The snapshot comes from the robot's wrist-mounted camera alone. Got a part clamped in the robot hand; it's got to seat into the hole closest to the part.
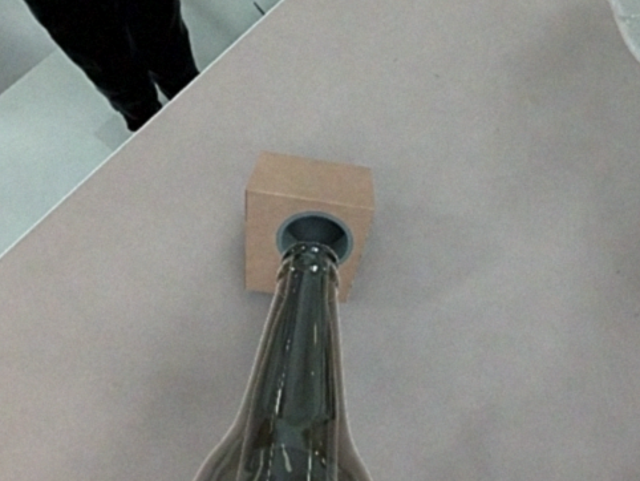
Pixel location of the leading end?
(310, 260)
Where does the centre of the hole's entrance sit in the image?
(314, 243)
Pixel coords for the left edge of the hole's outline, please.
(280, 239)
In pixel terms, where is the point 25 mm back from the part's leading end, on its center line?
(305, 306)
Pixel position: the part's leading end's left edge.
(281, 257)
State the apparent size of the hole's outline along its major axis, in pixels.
67
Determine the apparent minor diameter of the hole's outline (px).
51
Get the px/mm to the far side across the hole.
1.7
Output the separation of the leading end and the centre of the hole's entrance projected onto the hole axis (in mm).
4.4
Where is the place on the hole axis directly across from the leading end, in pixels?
(313, 249)
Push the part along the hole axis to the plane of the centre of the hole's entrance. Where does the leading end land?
(310, 253)
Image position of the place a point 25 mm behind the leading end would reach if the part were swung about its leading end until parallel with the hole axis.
(305, 303)
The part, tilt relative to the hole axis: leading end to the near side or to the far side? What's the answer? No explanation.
near side
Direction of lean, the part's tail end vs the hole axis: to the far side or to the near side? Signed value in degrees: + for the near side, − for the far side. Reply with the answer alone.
-5
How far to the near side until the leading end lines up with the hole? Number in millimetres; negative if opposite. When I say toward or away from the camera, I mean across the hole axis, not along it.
+6.5
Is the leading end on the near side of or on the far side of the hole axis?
far side
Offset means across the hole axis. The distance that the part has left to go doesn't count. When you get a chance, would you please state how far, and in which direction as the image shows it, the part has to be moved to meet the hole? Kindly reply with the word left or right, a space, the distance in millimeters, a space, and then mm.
right 1.1 mm
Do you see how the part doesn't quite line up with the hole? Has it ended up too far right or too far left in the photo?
It's ended up too far left.
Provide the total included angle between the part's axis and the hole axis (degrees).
5
